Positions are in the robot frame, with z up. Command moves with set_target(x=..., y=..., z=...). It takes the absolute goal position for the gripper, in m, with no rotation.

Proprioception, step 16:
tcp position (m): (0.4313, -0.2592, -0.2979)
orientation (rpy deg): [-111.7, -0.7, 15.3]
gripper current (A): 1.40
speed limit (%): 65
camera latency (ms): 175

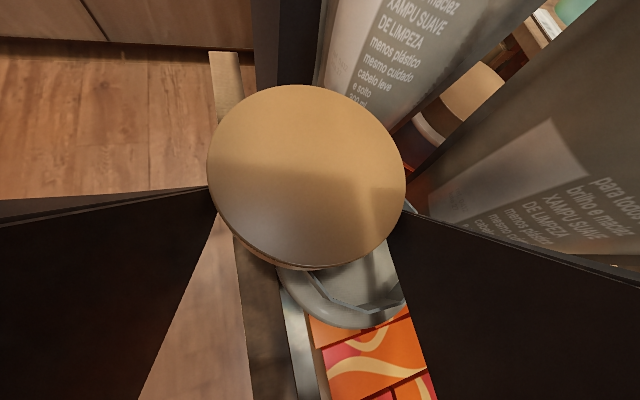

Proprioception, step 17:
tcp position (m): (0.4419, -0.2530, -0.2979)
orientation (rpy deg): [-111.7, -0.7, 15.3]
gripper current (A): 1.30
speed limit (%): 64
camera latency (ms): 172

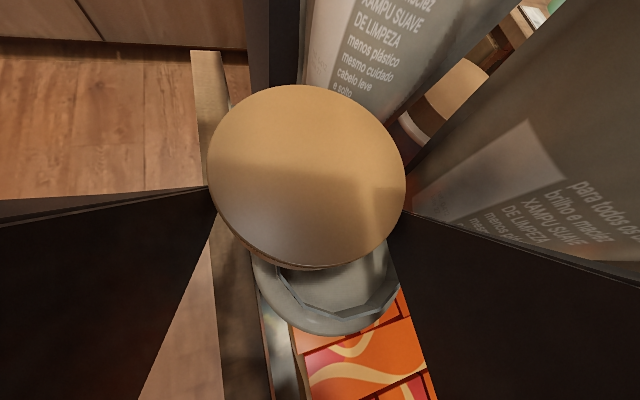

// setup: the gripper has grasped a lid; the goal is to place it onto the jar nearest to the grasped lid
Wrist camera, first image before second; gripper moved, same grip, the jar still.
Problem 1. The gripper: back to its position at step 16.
set_target(x=0.4313, y=-0.2592, z=-0.2979)

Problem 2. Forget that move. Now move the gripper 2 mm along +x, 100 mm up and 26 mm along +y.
set_target(x=0.4439, y=-0.2270, z=-0.1979)
